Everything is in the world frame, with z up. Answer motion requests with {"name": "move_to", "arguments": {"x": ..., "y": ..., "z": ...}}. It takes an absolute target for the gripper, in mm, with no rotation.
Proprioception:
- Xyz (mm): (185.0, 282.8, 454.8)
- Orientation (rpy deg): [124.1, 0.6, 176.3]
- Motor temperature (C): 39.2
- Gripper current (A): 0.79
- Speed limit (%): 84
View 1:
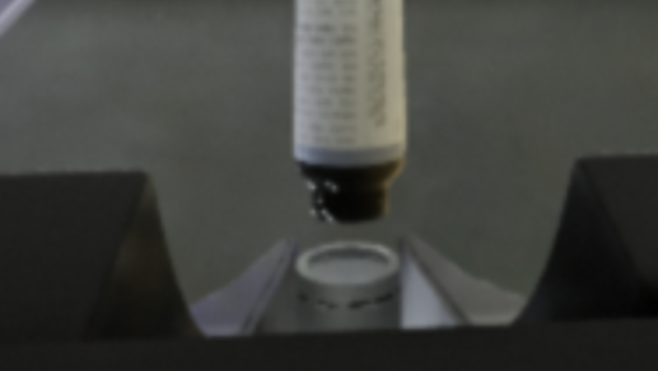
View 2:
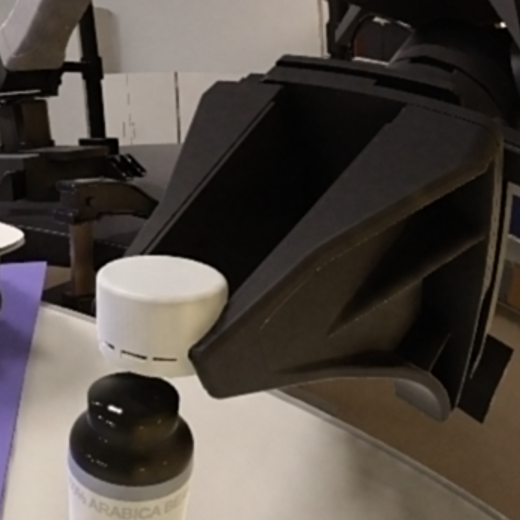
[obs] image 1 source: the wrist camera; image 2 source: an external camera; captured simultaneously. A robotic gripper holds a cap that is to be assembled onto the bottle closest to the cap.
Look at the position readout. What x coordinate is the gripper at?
185.0 mm

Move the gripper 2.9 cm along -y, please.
{"name": "move_to", "arguments": {"x": 185.0, "y": 253.8, "z": 454.8}}
